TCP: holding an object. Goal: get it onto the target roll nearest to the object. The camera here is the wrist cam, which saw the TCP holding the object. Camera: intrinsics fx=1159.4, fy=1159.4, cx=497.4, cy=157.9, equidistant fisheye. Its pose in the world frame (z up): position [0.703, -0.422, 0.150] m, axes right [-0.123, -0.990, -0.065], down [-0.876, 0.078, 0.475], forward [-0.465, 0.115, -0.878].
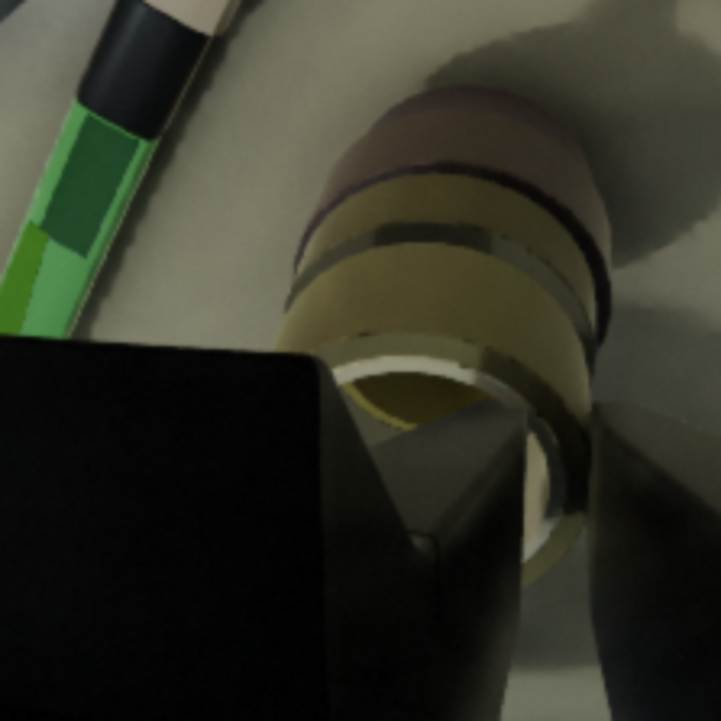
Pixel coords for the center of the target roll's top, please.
[435, 356]
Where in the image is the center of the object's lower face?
[428, 382]
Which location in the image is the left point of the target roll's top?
[278, 326]
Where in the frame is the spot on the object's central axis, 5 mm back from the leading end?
[424, 409]
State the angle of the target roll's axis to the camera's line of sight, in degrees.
38.8
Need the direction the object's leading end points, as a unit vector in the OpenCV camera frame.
[0.03, -0.37, 0.93]
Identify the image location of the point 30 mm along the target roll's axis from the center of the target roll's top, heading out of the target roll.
[403, 541]
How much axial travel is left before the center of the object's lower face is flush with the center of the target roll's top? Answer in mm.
14.5 mm
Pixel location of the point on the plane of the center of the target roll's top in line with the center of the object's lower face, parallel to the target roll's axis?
[443, 302]
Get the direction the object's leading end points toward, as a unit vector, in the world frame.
[-0.11, 0.05, -0.99]
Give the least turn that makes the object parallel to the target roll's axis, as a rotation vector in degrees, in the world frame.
[-3, -6, 0]
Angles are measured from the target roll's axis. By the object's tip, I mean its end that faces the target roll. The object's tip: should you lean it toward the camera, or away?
toward
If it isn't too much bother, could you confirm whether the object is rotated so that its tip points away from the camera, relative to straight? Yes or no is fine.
Yes
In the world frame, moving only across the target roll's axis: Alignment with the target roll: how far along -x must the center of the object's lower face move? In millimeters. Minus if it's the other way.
7.8
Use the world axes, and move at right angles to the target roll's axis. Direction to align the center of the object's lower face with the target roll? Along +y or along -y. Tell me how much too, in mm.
2.1 mm +y
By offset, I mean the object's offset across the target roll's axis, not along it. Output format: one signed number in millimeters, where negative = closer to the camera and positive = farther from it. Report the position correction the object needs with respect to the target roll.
8.0
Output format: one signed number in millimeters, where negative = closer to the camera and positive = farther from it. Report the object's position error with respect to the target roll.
-8.0
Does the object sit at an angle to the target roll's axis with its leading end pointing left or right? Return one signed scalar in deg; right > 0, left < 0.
-0.9
